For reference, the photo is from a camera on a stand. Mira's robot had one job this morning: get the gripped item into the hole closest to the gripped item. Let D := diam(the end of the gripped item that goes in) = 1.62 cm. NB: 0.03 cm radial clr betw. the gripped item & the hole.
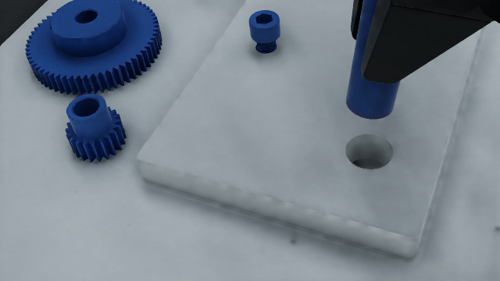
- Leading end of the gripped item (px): [369, 103]
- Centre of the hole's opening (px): [369, 150]
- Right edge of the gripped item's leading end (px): [393, 107]
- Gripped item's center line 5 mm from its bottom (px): [371, 92]
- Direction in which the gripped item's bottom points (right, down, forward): [-0.02, 0.70, 0.72]
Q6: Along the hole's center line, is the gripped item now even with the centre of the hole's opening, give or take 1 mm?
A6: No
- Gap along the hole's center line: 22.3 mm
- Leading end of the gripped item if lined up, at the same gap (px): [372, 106]
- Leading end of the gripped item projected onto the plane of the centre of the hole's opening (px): [366, 148]
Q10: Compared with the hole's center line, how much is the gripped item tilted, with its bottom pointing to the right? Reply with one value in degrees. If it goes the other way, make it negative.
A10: -6
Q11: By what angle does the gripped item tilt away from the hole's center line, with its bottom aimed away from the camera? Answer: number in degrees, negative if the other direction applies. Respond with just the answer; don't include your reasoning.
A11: -2
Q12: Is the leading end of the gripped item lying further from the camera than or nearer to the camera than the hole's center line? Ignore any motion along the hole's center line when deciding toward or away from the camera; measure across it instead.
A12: Further
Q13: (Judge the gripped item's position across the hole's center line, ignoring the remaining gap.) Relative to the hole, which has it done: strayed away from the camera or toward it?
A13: away
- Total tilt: 6°
